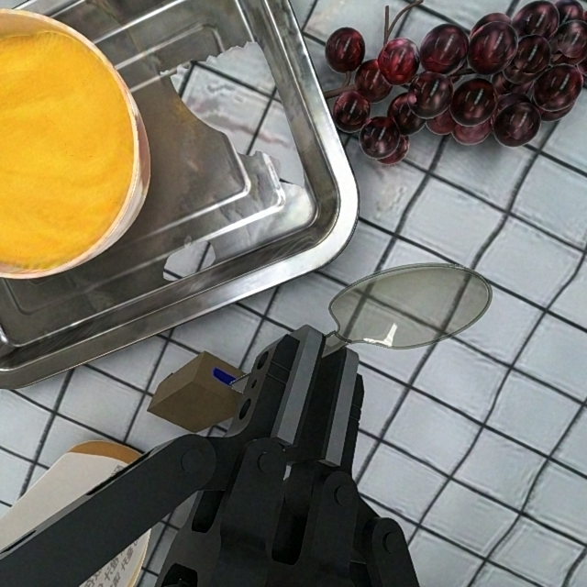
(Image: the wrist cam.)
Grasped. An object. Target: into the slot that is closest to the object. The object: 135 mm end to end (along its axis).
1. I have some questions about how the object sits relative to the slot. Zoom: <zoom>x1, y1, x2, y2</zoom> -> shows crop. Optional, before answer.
<zoom>190, 340, 290, 440</zoom>
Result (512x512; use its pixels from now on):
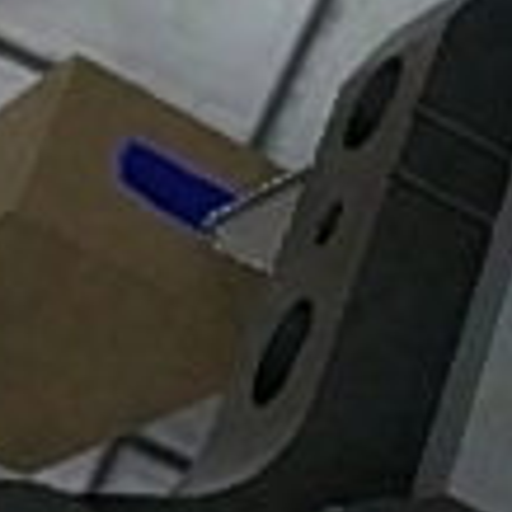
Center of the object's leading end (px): [238, 255]
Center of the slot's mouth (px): [184, 195]
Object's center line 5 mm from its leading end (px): [260, 244]
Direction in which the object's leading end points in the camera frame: [-0.49, 0.38, 0.78]
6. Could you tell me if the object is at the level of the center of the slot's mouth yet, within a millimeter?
Yes
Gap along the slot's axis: 0.7 mm
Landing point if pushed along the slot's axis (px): [235, 256]
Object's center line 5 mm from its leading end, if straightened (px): [266, 240]
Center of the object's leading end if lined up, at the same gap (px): [188, 193]
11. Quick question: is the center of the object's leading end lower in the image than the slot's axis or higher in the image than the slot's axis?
Lower
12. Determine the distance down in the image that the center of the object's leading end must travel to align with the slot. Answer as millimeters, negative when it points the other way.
-7.2
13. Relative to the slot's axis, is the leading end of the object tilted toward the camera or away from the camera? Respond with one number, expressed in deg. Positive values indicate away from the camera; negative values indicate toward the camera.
+9
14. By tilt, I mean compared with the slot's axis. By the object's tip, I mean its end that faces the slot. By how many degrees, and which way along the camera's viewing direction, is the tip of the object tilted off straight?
9° away from the camera
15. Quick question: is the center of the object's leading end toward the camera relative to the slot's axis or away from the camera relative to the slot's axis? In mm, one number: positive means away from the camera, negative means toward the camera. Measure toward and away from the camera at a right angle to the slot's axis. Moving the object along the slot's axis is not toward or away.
+1.8
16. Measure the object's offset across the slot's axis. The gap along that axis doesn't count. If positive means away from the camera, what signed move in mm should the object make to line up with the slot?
-1.8 mm
